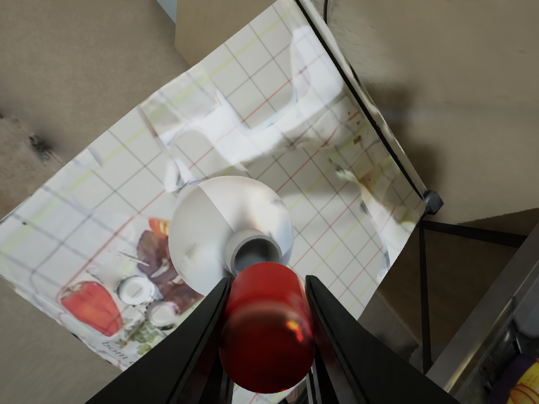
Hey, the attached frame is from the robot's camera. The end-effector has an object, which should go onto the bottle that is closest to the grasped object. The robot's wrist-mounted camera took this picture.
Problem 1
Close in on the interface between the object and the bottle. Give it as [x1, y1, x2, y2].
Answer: [210, 200, 390, 380]
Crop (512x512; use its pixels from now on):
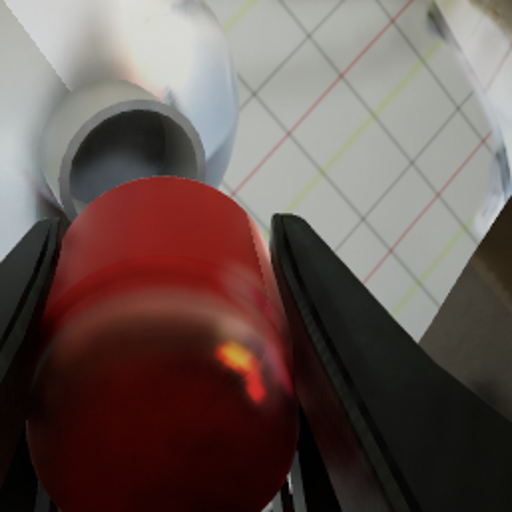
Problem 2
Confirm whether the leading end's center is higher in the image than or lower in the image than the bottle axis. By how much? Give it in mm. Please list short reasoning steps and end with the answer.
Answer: Leading end at (163, 273), bottle at (135, 174)
Gap along the axis ≈ 11.7 mm
Pushed straight on, it lands at (137, 238)
Its miss has a component of 64.2 px down in the image
Scale that way ≈ 6.65 px/mm
Offset = 64.2 / 6.65 = 9.7 mm
So: lower, 9.7 mm
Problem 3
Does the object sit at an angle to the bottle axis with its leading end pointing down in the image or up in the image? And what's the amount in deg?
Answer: up, 4 degrees
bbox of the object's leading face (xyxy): [57, 172, 270, 369]
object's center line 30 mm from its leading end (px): (164, 446)
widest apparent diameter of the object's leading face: 213 px
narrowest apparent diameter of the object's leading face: 196 px
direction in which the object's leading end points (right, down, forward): [-0.01, -0.16, 0.99]
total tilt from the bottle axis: 20 degrees
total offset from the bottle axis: 9.7 mm
